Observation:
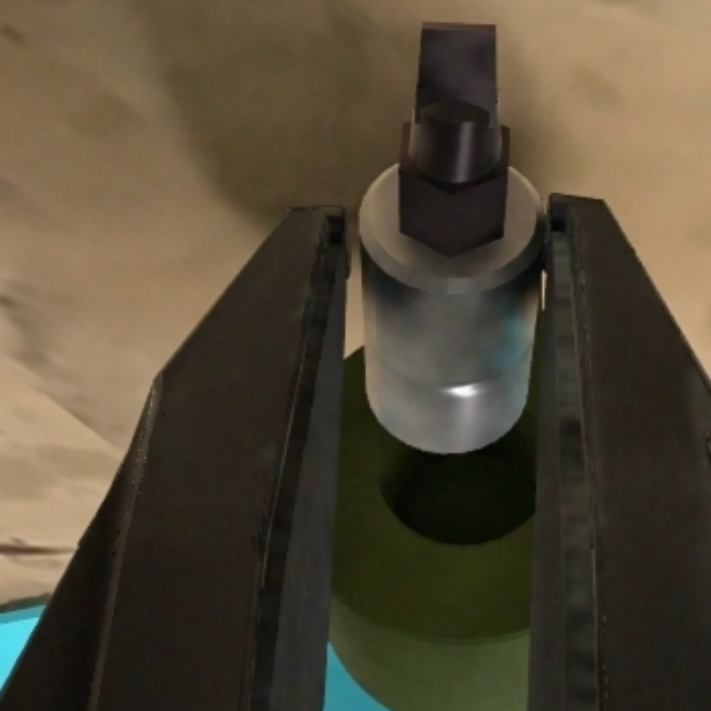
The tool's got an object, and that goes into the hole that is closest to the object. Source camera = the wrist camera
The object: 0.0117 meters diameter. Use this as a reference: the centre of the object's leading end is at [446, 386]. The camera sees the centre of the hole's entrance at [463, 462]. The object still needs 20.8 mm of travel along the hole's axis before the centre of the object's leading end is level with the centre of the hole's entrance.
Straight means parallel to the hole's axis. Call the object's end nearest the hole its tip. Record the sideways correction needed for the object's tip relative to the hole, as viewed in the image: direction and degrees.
Right, 5°
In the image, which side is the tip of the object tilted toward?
Left
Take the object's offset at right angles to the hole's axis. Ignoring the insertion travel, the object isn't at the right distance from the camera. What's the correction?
Move it farther from the camera.
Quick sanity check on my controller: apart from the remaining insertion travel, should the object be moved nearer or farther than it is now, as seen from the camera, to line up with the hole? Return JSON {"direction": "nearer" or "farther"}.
{"direction": "farther"}
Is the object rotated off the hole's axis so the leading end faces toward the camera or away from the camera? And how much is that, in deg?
toward, 1°
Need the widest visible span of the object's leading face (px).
161 px
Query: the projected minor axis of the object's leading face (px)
136 px
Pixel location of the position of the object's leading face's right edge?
[526, 382]
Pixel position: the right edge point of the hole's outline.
[551, 453]
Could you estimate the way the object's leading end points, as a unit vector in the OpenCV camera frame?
[0.01, 0.67, 0.74]
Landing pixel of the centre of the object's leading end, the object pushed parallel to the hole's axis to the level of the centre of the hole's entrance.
[461, 516]
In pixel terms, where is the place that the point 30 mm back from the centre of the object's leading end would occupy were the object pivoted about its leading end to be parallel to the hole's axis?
[415, 103]
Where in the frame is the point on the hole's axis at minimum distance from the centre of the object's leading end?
[450, 328]
